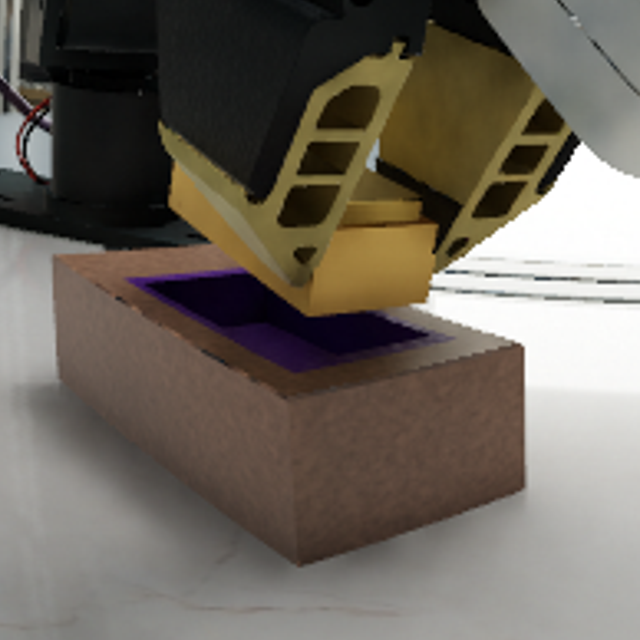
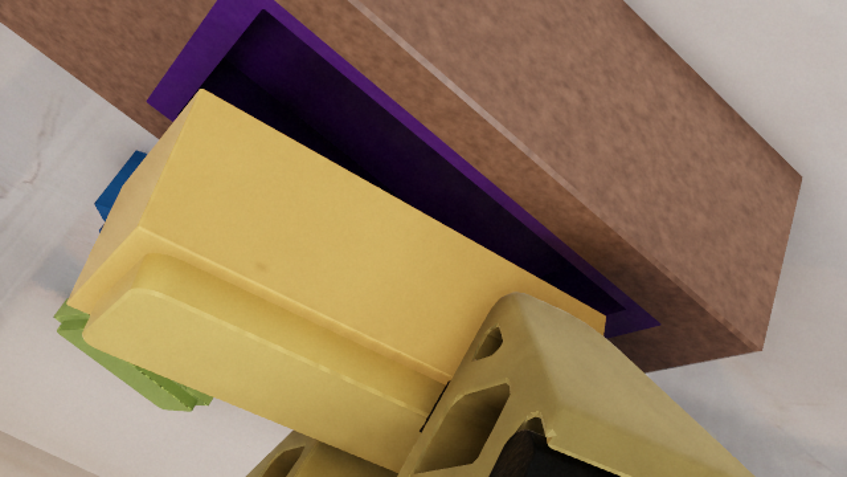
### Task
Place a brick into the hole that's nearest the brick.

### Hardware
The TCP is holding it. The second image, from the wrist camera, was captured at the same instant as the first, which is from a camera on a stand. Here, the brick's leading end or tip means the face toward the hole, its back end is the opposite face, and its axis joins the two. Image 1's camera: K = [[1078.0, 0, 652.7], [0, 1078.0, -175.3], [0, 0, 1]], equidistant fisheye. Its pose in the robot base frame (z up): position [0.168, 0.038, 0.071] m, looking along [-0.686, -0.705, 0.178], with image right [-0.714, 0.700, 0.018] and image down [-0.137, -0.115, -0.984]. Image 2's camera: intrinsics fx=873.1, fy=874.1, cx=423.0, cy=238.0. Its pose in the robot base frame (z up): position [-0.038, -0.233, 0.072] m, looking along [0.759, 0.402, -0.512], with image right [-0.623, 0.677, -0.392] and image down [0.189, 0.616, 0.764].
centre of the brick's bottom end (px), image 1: (289, 254)
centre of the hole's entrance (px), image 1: (276, 310)
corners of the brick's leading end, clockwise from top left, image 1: (168, 206), (276, 205), (428, 303), (307, 317)
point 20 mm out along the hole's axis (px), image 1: (274, 225)
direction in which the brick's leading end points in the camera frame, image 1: [-0.19, 0.98, -0.11]
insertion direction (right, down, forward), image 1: [-0.02, 0.98, -0.18]
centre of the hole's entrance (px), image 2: (394, 209)
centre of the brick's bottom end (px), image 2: (365, 251)
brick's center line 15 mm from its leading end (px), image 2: (336, 346)
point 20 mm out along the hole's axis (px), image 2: (337, 313)
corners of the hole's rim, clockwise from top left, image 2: (263, 7), (626, 309), (486, 348), (176, 115)
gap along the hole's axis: 12.2 mm
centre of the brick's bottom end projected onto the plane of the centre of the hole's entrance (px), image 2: (400, 187)
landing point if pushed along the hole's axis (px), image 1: (290, 304)
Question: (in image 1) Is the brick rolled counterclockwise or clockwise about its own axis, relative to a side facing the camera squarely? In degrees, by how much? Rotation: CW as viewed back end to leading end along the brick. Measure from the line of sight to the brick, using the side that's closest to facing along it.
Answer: counterclockwise, 35.0 degrees
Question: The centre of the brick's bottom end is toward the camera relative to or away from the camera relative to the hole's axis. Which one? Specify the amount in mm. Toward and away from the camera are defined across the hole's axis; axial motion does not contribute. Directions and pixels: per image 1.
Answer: away, 5.2 mm
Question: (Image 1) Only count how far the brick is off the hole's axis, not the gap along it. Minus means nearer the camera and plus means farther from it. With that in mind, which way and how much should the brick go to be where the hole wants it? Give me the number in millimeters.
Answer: -5.2 mm
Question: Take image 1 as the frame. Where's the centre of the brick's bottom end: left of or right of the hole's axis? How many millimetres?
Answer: right, 3.3 mm
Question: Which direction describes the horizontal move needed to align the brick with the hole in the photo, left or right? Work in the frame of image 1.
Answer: Left
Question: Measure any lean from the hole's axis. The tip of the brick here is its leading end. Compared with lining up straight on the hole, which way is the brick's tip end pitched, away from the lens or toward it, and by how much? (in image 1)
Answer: Away from the lens, 7.2°
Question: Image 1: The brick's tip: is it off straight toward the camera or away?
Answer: Away, by 7.2°.
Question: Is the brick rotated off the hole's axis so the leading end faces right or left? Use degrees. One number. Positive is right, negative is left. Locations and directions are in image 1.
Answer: -8.1
